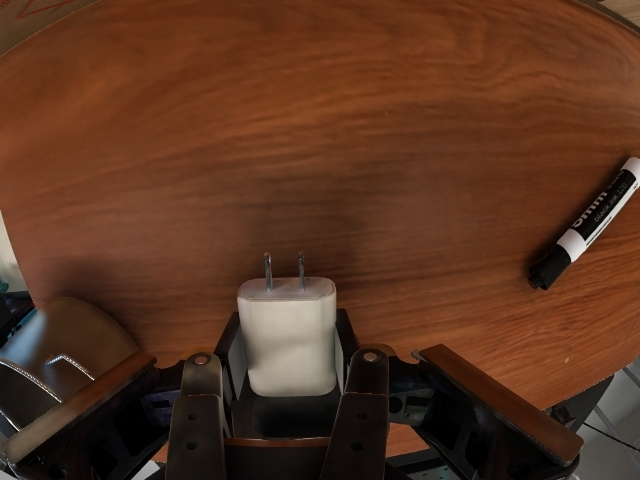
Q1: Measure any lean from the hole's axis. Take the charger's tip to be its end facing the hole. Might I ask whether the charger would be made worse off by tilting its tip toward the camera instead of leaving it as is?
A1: Yes
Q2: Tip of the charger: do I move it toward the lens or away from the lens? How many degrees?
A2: Away from the lens, 8°
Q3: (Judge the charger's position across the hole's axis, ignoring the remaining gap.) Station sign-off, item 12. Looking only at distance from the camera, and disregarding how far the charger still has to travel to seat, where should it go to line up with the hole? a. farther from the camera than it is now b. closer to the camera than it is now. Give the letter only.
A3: b
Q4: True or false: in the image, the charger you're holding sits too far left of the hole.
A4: True
